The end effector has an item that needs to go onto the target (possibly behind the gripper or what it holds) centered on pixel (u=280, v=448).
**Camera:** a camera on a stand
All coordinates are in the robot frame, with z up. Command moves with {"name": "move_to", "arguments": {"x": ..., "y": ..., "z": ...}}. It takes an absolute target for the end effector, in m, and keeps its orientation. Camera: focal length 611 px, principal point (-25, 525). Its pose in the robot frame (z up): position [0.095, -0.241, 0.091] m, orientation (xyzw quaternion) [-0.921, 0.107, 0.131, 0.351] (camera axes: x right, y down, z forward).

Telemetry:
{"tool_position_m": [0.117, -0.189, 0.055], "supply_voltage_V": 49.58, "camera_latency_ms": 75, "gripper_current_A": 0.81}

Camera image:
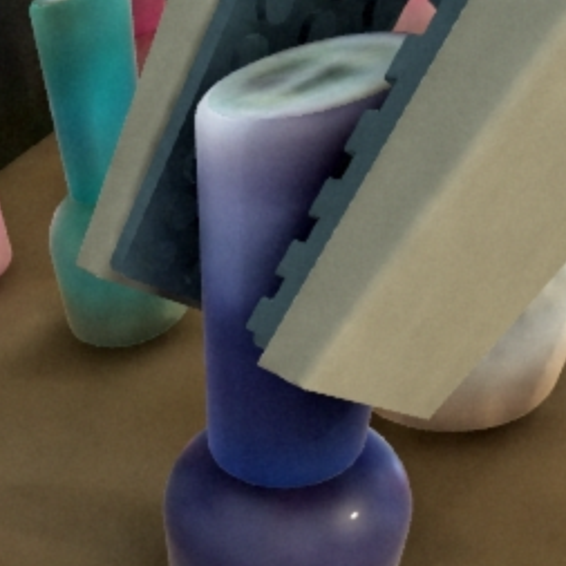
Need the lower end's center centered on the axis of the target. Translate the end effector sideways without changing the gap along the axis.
{"name": "move_to", "arguments": {"x": 0.117, "y": -0.189, "z": 0.055}}
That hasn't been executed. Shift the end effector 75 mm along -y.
{"name": "move_to", "arguments": {"x": 0.117, "y": -0.264, "z": 0.055}}
